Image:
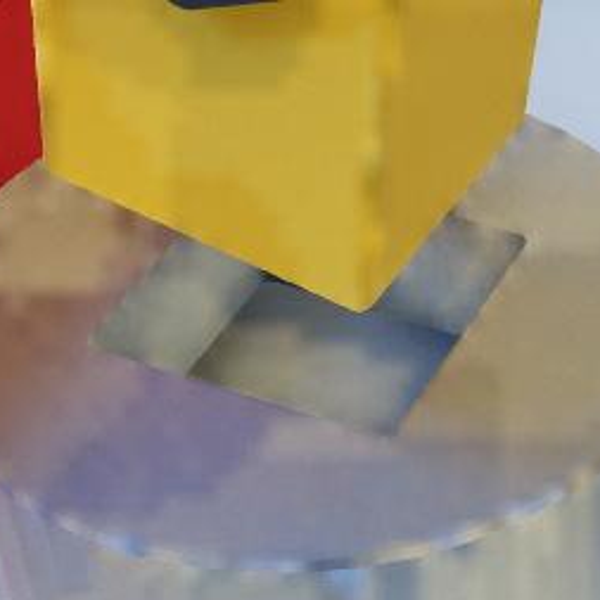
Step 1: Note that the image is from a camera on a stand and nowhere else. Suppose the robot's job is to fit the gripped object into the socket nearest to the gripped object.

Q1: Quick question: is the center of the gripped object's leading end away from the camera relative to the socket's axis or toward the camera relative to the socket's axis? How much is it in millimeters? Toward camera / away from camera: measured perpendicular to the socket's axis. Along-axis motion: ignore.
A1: 4.4 mm toward
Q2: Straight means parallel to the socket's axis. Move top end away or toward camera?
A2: away
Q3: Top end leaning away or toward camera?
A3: toward
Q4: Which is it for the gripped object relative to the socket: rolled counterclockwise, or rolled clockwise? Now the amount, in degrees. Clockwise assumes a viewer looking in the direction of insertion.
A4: 2 degrees clockwise
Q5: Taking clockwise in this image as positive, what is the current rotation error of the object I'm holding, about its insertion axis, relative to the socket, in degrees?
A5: +2°
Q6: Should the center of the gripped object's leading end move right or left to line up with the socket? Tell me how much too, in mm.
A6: 0.3 mm right
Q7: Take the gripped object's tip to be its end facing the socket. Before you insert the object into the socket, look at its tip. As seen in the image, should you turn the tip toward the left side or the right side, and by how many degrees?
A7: The right side, 7 degrees
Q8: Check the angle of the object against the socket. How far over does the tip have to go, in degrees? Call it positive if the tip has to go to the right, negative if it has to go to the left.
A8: +7°
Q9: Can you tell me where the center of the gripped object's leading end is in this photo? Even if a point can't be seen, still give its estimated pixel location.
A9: (294, 141)
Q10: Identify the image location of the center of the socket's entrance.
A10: (314, 289)
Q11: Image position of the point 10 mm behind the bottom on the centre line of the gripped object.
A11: (299, 51)
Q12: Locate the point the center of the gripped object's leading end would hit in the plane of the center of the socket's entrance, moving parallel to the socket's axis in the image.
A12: (314, 318)
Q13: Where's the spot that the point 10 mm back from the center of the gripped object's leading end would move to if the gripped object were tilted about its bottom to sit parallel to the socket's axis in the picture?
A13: (284, 44)
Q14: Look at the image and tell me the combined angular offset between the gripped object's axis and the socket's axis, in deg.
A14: 9
